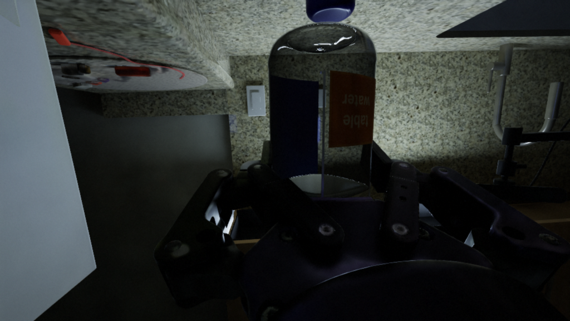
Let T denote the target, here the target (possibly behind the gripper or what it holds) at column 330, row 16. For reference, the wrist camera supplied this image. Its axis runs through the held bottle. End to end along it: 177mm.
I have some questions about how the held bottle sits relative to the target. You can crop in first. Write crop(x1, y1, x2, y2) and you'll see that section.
crop(200, 0, 430, 230)
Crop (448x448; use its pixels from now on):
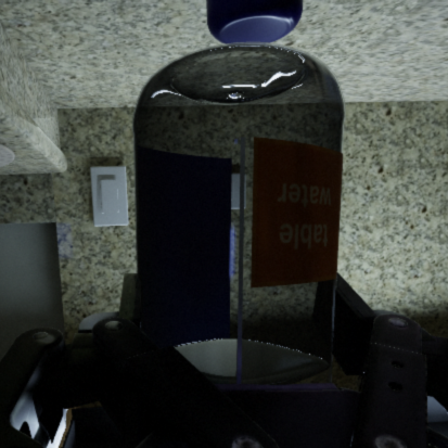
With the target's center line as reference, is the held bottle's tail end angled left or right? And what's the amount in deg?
1 degree left
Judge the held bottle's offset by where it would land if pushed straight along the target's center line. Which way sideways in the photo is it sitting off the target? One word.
left
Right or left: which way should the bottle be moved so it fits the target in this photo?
right
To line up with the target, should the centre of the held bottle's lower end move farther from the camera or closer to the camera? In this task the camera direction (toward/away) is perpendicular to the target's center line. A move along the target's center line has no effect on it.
Farther
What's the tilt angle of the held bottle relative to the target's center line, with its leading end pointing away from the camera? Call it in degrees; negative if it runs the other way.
1
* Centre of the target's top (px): (253, 32)
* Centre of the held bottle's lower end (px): (236, 75)
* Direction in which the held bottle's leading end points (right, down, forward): [-0.01, -0.99, -0.17]
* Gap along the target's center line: 13 mm
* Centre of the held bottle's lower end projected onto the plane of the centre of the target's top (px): (235, 32)
